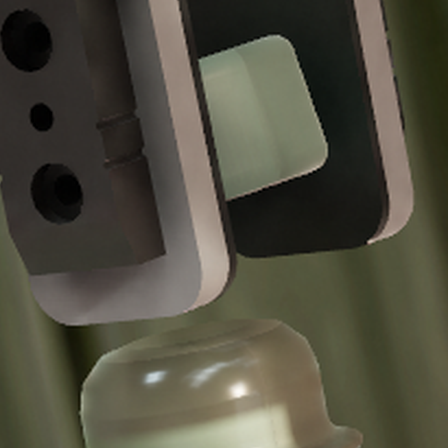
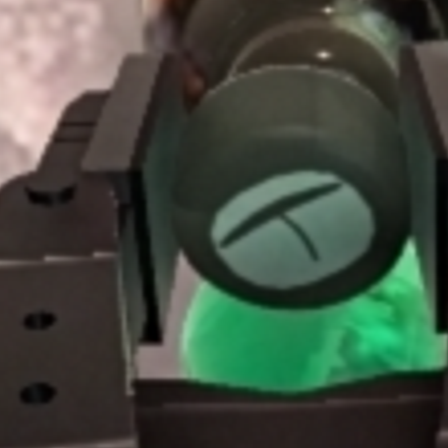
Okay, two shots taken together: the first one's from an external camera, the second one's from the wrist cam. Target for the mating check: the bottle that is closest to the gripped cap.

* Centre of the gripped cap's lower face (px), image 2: (292, 156)
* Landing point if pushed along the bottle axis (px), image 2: (291, 113)
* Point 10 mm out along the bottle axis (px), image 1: (169, 243)
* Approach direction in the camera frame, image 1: [0.21, 0.98, 0.07]
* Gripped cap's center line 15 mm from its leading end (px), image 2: (294, 230)
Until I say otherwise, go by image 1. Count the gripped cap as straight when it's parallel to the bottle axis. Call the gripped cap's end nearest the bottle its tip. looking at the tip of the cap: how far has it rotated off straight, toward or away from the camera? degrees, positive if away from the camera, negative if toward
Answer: -5°
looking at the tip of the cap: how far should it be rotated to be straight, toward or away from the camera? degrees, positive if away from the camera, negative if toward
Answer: +5°
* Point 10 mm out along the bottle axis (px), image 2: (315, 165)
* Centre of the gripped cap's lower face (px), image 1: (201, 209)
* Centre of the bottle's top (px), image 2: (313, 132)
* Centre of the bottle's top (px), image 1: (188, 334)
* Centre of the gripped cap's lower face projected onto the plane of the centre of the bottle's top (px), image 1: (226, 325)
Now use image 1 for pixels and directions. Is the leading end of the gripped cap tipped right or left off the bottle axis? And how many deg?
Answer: Right, 7°
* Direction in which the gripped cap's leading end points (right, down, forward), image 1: [0.33, 0.94, -0.02]
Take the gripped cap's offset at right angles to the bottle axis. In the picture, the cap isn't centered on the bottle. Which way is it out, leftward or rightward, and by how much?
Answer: Rightward, 4.1 mm
